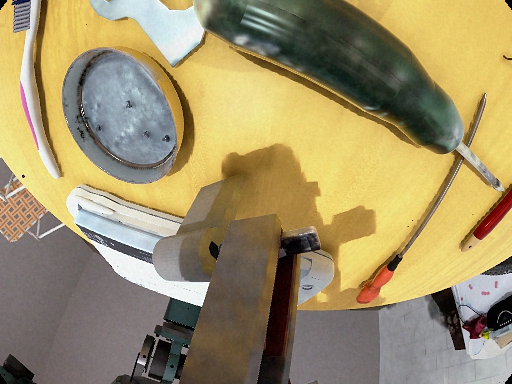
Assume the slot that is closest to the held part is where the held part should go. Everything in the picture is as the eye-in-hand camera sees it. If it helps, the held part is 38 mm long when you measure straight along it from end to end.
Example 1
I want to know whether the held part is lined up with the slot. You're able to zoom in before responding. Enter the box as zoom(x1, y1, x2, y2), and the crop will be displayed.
zoom(150, 160, 340, 350)
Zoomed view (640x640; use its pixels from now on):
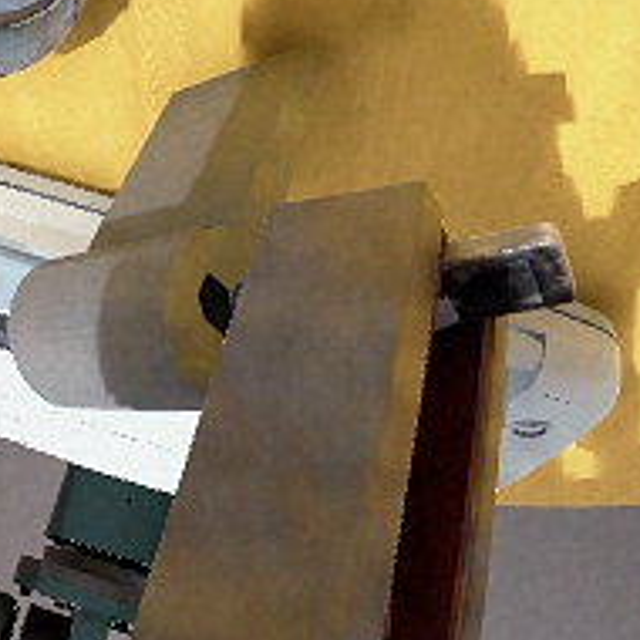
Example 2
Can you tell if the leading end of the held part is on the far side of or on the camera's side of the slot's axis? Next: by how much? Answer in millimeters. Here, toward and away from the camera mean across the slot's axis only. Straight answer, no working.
Camera's side, 4 mm
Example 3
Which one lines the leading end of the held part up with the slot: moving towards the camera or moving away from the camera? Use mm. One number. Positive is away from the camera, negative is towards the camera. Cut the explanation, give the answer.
4
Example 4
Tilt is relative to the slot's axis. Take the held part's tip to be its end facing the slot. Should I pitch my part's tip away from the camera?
Yes.
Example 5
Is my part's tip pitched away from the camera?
No.
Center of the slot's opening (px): (231, 317)
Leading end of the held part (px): (251, 317)
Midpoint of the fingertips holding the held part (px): (396, 270)
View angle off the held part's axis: 57 deg
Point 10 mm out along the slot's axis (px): (294, 309)
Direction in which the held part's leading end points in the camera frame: [-0.90, 0.25, 0.37]
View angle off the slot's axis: 50 deg
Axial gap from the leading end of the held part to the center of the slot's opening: 7 mm
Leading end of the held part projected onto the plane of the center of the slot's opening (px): (209, 322)
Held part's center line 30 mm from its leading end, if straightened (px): (490, 282)
